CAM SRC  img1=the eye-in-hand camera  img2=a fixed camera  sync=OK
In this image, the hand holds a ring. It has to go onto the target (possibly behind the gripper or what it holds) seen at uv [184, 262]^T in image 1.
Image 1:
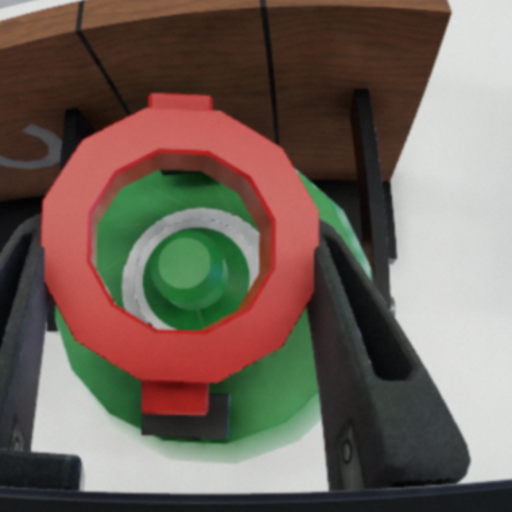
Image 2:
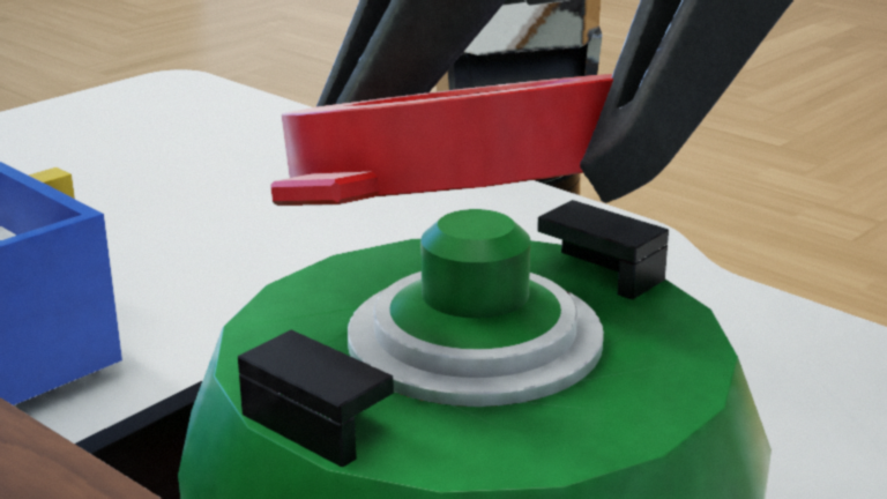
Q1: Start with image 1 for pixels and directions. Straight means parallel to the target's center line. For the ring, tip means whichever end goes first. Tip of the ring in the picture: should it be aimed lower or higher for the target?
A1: lower
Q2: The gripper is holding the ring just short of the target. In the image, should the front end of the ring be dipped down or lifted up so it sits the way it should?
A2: down
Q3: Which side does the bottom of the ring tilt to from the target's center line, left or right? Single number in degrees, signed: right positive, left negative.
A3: -15
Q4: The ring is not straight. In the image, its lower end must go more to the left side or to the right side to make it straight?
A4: right
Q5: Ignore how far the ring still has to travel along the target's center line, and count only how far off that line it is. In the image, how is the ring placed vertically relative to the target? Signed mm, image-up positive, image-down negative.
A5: +1 mm
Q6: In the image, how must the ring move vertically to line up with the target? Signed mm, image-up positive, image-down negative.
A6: -1 mm
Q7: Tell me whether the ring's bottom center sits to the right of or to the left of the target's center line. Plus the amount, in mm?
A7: Right, 1 mm
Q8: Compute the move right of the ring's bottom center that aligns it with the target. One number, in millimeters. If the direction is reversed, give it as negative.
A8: -1
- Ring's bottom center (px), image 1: [178, 248]
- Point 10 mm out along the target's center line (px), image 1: [176, 251]
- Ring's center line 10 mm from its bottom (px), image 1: [181, 241]
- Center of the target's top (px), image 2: [475, 224]
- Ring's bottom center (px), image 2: [471, 171]
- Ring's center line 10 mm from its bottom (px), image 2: [464, 115]
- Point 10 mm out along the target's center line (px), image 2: [475, 172]
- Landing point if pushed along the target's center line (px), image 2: [470, 224]
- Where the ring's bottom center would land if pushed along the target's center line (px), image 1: [186, 260]
